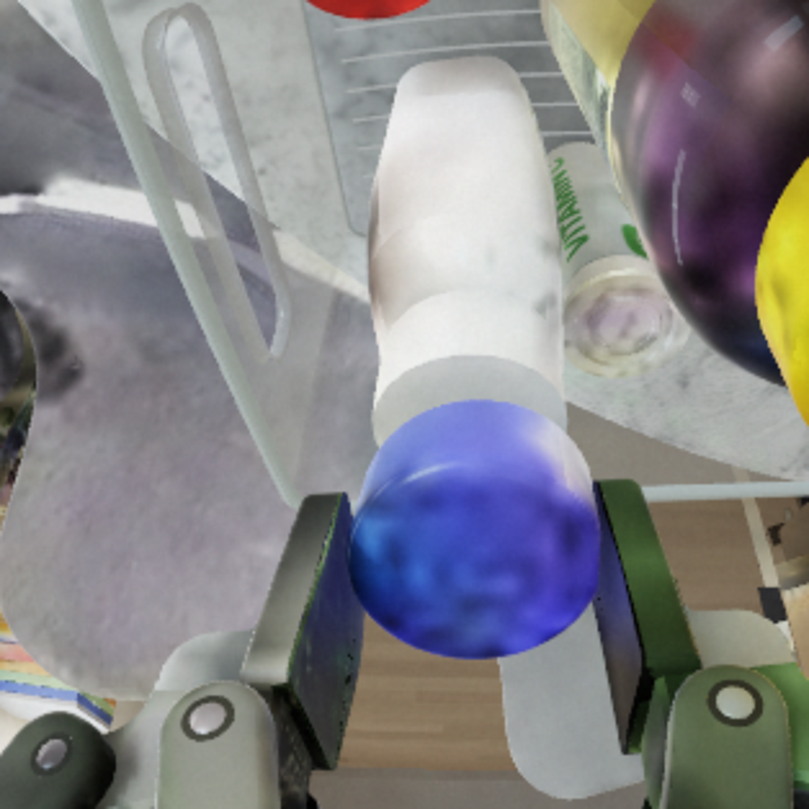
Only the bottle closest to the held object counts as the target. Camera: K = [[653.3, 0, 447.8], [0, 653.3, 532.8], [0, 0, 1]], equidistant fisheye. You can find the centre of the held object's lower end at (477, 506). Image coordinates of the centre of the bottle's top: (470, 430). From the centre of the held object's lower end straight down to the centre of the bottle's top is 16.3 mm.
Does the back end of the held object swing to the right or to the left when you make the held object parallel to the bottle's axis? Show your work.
Leading end at (477, 506)
10 mm back along its center line: (476, 545)
If it were straight, that would be at (479, 558)
The difference has a component of 2.0 px to the left
At about 6.46 px/mm, that's 2.0 / 6.46 = 0.3 mm
Its back end leans asin(0.3 / 10) = 2° that way, so its leading end points to the right
So: Right
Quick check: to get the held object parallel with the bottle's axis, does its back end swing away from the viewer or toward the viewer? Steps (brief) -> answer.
If it were straight, the held object would be seen about 55° from end-on
It's seen about 37° from end-on
Its back end leans 55 - 37 = 18° toward the viewer, so its leading end points away from the viewer
So: Away
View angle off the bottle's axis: 49 deg
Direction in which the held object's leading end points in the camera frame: [0.05, -0.64, 0.77]
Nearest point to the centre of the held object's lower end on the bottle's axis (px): (472, 504)
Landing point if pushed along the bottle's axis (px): (475, 431)
